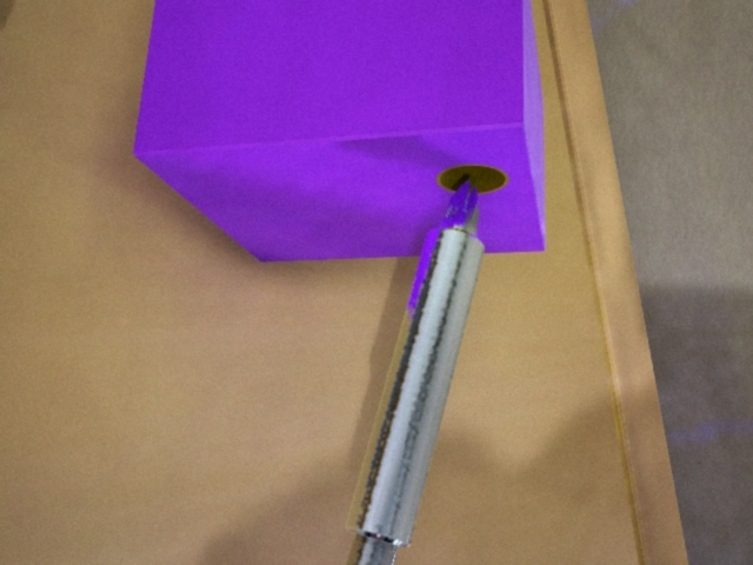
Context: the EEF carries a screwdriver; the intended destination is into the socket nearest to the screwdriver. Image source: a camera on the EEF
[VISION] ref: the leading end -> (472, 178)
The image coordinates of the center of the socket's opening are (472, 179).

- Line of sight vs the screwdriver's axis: 62°
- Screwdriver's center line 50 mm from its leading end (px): (392, 485)
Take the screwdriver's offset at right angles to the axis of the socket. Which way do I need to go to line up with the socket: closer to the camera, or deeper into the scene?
Deeper into the scene.
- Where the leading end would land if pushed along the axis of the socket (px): (472, 171)
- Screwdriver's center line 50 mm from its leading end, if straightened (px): (468, 499)
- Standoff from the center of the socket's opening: 1 mm
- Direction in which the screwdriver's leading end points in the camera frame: [0.26, -0.91, 0.33]
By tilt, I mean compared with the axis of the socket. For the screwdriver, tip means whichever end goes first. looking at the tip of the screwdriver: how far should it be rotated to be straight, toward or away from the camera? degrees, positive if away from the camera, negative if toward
-4°
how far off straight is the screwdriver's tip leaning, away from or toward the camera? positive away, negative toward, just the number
+4°
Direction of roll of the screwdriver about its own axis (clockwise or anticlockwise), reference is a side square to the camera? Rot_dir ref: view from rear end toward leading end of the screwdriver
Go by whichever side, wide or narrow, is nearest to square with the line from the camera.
Anticlockwise
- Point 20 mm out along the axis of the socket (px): (470, 295)
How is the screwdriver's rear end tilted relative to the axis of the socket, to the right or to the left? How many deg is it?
Left, 12°
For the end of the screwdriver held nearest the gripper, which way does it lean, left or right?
left
